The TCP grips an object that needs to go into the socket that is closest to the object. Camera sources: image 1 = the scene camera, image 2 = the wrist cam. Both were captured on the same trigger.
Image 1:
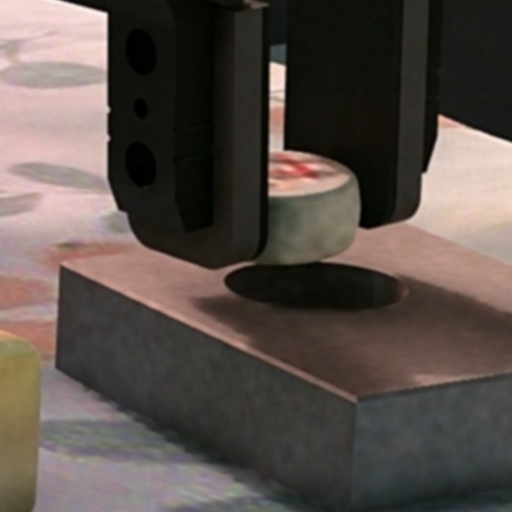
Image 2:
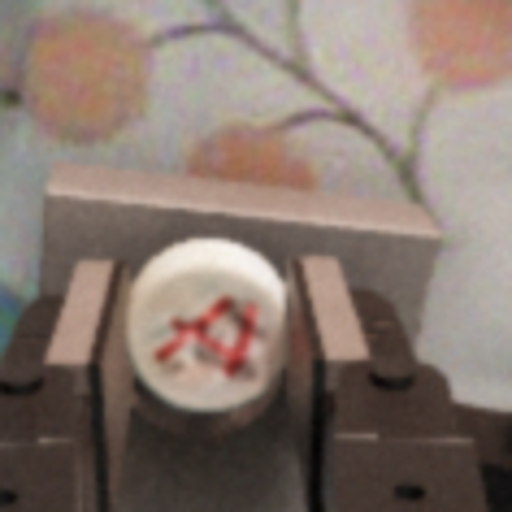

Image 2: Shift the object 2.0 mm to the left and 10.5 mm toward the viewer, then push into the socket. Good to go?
No. That move goes the wrong way. Tilt the object's tail end 3° to the right, pivoting on its leading end. Shift the object 2.0 mm to the left and 10.5 mm away from the viewer. Then guide it straight in.

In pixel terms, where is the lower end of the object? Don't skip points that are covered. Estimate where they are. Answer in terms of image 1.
[271, 240]

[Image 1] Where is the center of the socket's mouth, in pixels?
[316, 285]

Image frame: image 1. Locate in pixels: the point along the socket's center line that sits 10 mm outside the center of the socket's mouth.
[320, 216]

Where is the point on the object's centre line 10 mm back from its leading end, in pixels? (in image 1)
[273, 173]

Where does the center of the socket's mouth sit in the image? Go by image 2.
[201, 365]

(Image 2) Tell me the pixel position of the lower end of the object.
[208, 312]

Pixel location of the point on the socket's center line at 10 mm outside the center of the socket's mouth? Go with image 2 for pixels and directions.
[205, 394]

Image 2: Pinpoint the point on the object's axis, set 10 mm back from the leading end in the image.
[208, 341]

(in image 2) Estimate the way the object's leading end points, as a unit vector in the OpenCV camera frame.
[0.00, -0.41, 0.91]

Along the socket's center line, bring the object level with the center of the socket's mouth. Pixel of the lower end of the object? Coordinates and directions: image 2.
[207, 302]

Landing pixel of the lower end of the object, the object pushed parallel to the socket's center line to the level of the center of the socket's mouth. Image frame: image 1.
[269, 267]

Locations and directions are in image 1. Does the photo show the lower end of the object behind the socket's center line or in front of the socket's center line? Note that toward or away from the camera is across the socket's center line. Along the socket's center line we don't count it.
Behind
